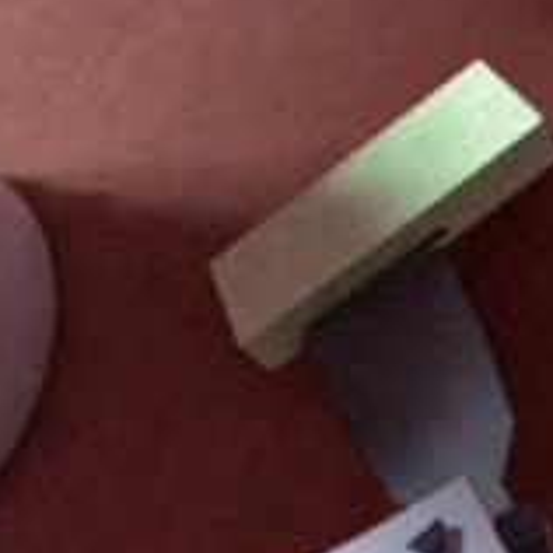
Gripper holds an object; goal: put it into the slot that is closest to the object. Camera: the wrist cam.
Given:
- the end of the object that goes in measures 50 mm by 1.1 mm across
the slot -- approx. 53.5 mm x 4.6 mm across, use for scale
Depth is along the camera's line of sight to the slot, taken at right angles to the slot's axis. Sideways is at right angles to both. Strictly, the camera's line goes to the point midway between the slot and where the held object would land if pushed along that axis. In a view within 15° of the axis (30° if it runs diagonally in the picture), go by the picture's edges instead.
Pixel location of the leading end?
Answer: (368, 294)
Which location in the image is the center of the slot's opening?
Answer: (374, 282)
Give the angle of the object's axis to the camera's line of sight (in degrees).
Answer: 40
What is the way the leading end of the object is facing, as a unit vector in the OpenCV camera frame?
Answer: [-0.23, -0.49, 0.84]
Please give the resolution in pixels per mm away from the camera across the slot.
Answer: 2.4
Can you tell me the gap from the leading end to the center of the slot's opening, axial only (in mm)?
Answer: 5
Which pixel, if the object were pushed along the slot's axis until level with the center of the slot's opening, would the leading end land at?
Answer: (363, 284)
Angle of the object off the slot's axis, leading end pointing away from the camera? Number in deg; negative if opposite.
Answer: 5
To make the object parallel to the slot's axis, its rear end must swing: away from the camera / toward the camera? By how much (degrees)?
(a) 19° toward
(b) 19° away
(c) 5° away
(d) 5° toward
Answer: c
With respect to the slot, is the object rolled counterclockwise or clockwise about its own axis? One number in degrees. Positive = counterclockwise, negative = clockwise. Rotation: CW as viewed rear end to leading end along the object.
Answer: -1
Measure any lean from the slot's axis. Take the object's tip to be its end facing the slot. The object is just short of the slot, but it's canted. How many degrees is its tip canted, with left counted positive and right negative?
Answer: -2°
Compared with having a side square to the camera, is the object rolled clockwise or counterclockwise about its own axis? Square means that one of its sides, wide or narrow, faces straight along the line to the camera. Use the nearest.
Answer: counterclockwise
